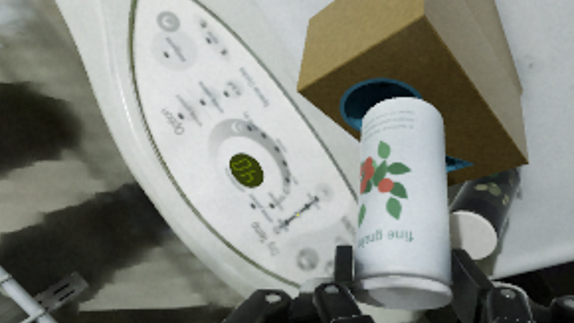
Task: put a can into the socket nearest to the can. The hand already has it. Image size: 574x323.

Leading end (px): (402, 123)
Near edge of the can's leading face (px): (404, 95)
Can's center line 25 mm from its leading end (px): (401, 164)
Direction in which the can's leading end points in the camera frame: [0.08, -0.91, 0.41]
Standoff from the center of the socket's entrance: 21.3 mm
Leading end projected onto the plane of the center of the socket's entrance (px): (403, 91)
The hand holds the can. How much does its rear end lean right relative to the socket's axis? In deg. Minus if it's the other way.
0
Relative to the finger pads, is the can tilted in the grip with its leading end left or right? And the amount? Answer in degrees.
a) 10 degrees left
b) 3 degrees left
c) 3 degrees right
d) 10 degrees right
c
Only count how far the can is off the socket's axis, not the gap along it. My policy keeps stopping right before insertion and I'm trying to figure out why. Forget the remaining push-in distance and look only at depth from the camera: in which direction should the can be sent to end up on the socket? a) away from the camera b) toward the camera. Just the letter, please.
a
